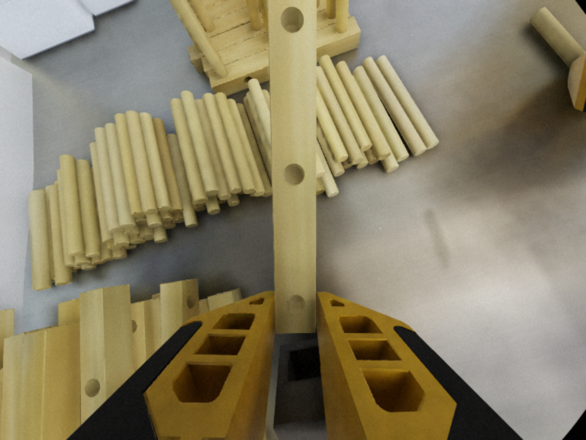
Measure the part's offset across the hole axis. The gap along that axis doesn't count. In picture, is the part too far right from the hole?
Yes

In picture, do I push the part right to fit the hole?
No

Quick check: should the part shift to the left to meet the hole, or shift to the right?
It should shift to the left.

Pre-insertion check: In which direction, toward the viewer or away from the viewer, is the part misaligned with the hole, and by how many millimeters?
Away from the viewer, 2 mm

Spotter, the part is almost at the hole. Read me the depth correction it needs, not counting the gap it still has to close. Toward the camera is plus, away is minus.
+2 mm

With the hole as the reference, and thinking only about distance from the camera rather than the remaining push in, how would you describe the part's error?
Further from the camera than the target

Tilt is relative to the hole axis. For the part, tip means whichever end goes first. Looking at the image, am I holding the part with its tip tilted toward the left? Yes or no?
Yes

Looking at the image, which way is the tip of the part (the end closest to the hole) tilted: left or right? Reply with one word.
left

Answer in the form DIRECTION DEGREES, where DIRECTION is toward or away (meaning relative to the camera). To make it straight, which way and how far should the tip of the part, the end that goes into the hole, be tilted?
away 7

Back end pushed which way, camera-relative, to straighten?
Toward the camera.

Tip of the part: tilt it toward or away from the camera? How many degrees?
Away, 7°

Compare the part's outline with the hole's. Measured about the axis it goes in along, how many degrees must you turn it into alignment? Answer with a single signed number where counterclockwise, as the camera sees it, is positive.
-4 degrees

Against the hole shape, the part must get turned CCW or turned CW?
CW
